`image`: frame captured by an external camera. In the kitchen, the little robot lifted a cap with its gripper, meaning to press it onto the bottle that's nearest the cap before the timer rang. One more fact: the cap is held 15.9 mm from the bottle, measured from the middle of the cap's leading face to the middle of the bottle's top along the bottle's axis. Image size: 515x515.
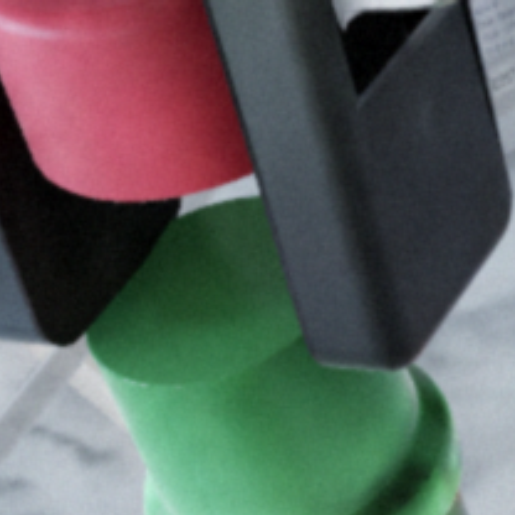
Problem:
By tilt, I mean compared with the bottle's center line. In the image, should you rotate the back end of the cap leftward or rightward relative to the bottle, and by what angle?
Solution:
Leftward, 4°

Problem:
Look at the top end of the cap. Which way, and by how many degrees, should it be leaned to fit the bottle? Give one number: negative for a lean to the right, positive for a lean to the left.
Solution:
+4°

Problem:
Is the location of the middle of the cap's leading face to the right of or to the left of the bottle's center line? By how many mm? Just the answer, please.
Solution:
4 mm right

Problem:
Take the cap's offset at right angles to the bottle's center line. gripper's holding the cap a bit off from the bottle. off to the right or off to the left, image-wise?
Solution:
to the right

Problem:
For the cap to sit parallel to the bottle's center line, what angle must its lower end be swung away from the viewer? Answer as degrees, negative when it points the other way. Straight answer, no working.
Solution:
2

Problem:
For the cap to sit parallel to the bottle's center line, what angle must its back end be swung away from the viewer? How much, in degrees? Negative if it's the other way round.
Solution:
-2
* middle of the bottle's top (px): (216, 286)
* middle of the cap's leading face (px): (195, 101)
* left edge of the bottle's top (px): (85, 344)
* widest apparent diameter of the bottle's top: 284 px
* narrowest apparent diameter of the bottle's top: 168 px
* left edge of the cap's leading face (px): (34, 160)
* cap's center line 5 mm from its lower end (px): (175, 40)
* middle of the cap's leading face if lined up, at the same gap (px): (140, 119)
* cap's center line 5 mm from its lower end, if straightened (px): (171, 43)
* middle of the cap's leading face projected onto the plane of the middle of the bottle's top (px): (268, 269)
